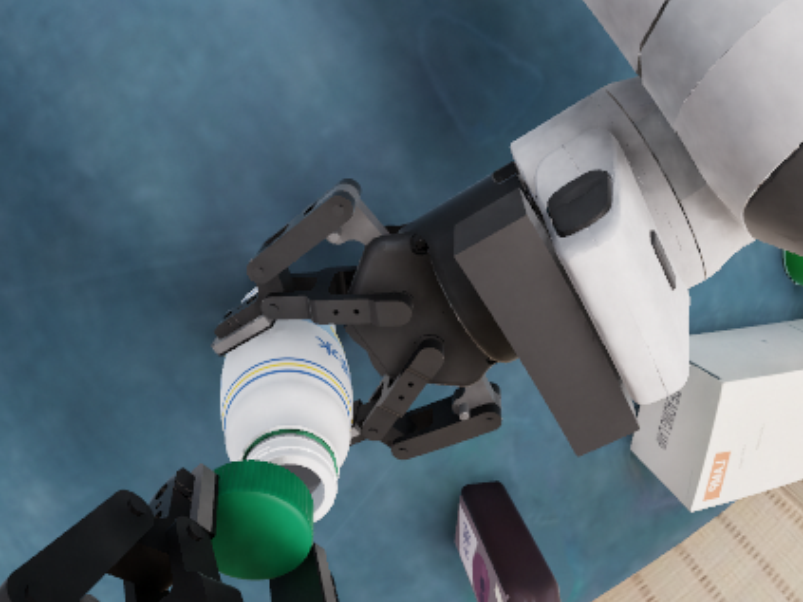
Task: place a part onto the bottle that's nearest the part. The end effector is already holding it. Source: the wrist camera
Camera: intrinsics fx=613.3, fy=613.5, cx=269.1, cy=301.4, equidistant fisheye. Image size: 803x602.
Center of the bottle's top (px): (289, 493)
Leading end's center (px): (253, 507)
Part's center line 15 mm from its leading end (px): (250, 535)
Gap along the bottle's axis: 12.2 mm
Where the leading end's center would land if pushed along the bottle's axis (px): (254, 488)

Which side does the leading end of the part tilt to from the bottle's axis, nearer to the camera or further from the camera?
Nearer

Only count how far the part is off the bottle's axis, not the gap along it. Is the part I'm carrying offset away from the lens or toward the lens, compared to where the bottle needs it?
It's offset toward the lens.

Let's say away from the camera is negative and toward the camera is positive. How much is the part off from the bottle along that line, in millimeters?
+2.3 mm

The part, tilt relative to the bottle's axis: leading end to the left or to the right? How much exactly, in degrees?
Right, 2°
